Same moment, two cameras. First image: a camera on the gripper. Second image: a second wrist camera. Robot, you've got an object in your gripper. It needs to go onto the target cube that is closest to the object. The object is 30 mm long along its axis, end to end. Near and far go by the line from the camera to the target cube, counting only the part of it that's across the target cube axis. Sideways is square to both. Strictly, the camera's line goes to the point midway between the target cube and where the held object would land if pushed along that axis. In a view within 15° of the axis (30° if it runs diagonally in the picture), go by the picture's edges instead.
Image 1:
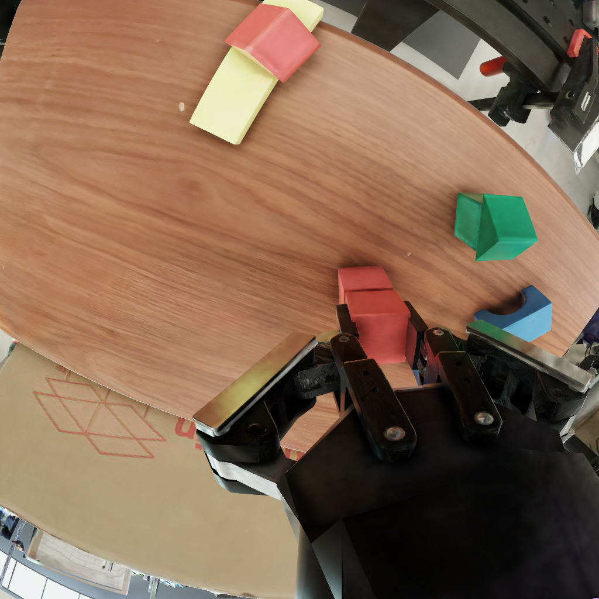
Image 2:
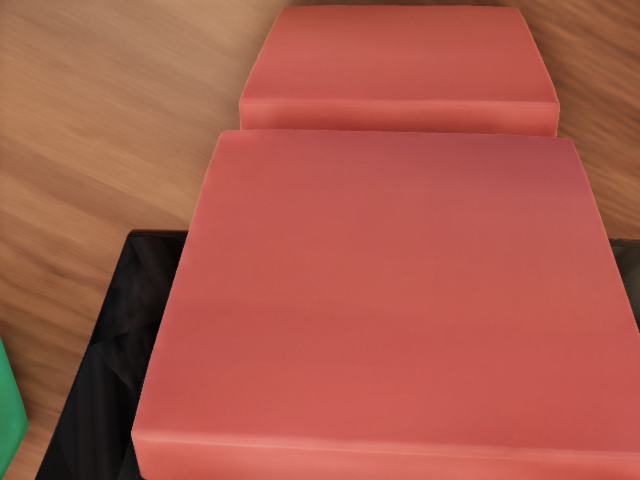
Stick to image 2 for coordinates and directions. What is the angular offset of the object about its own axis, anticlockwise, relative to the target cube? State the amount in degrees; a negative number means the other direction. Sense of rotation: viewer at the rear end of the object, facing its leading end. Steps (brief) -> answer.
Across its leading end, its midline runs from (233, 250) to (542, 261)
Matched to the target cube, that would run from (233, 252) to (542, 259)
So it's rolled about 1° clockwise
Answer: -1
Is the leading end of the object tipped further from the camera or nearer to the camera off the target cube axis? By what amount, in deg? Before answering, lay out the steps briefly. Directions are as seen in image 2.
If it were straight, the object would be seen about 35° from end-on
It's seen about 43° from end-on
Its rear end leans 43 - 35 = 8° further from the camera, so its leading end points nearer to the camera
Answer: 8° nearer
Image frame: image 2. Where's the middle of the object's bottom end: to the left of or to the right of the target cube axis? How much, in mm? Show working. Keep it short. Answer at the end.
Leading end at (386, 255), target cube at (391, 241)
Gap along the axis ≈ 2.9 mm
Pushed straight on, it lands at (386, 238)
Its miss has a component of 4.8 px to the left
Scale that way ≈ 10.26 px/mm
Offset = 4.8 / 10.26 = 0.5 mm
Answer: 0.5 mm left
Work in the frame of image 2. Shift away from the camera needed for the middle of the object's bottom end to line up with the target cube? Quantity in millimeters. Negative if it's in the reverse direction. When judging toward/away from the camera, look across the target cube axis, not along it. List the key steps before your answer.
Image 2: leading end at (386, 255), target cube at (391, 241)
Image 1: leading end at (370, 313), target cube at (368, 310)
Let g be the gap along the axis, d the offset away from image 2's camera, and s the offset to the right in image 2
s ≈ -0.5 mm
In image 2 it looks 1.4 mm out along the axis: 0.56 g + 0.83 d = 1.4
In image 1 it looks 2.1 mm out along the axis: 0.57 g - 0.78 d - 0.25 s = 2.1
Solving: g = 3.0 mm, d = -0.3 mm
Answer: +0.3
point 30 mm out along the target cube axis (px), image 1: (379, 342)
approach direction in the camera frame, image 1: [0.00, -0.50, 0.86]
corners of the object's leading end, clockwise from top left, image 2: (218, 124), (575, 133), (517, 358), (245, 346)
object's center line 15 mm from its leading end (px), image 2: (386, 384)
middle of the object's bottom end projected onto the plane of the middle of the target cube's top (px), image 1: (369, 311)
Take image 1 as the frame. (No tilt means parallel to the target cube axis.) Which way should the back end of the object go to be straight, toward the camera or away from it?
Away from the camera, by 8°.
